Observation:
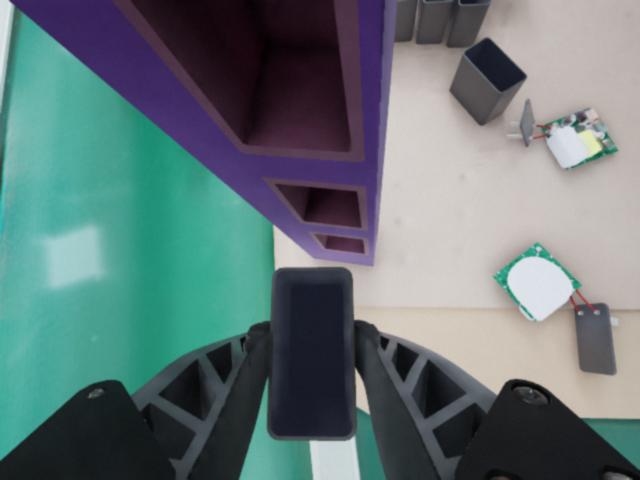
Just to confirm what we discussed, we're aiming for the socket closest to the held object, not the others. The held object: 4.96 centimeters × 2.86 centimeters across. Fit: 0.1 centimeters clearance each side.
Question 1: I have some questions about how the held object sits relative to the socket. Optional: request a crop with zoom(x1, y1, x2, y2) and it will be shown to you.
zoom(70, 110, 420, 460)
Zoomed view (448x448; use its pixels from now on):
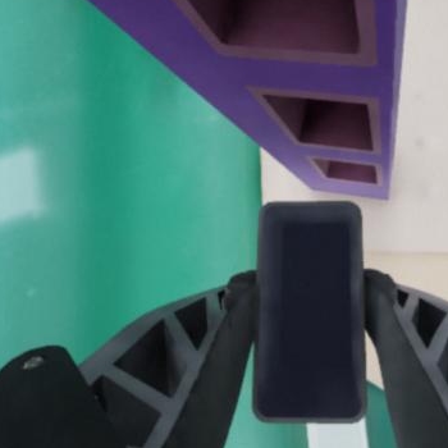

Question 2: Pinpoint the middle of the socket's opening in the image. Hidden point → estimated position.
[326, 127]

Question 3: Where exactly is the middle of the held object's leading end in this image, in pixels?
[313, 212]

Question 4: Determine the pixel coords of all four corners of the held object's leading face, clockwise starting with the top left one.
[262, 201], [358, 200], [349, 220], [282, 220]

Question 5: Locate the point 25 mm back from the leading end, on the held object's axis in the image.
[313, 289]

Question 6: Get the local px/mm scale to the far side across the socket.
0.8

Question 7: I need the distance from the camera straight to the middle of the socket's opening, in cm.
13.7 cm

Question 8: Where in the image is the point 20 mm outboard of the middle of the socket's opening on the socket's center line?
[317, 184]

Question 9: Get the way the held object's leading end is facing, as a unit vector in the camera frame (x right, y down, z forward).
[0.00, -0.97, 0.24]

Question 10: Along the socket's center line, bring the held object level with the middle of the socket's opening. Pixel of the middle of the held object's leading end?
[327, 130]

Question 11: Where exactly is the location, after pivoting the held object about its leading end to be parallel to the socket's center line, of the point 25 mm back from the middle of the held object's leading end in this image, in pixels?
[301, 288]

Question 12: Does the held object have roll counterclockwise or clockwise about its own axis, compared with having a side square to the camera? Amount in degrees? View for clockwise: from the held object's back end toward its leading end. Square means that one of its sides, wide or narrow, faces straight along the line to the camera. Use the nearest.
2 deg counterclockwise

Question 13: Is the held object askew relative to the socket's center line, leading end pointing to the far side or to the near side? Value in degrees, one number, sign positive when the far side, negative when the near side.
3

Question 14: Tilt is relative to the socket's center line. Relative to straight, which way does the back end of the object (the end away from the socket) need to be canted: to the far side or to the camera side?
Far side

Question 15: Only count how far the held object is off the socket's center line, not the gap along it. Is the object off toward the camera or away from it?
away

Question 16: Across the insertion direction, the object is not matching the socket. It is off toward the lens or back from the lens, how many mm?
Back from the lens, 3.3 mm.

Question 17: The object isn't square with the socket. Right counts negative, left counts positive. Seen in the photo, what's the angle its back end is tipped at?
-9°

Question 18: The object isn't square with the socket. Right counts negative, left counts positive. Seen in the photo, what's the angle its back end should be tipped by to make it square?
9°

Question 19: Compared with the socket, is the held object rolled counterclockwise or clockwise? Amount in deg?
8 deg clockwise

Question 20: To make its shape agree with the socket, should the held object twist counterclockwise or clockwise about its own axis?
counterclockwise
